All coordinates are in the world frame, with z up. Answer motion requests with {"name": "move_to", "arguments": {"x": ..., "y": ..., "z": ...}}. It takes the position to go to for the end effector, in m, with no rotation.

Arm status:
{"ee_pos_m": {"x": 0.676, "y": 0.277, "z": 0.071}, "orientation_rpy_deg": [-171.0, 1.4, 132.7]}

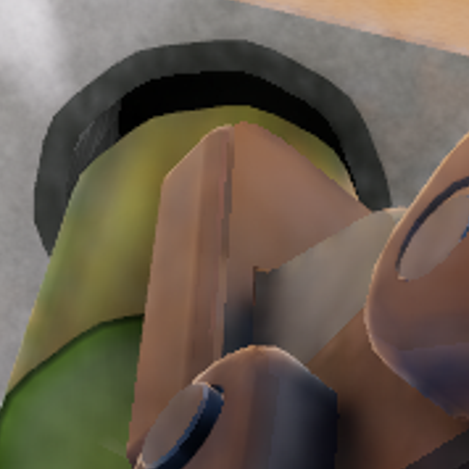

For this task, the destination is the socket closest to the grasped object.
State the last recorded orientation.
[-171.0, 1.4, 132.7]
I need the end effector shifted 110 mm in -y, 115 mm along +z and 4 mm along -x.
{"name": "move_to", "arguments": {"x": 0.672, "y": 0.167, "z": 0.186}}
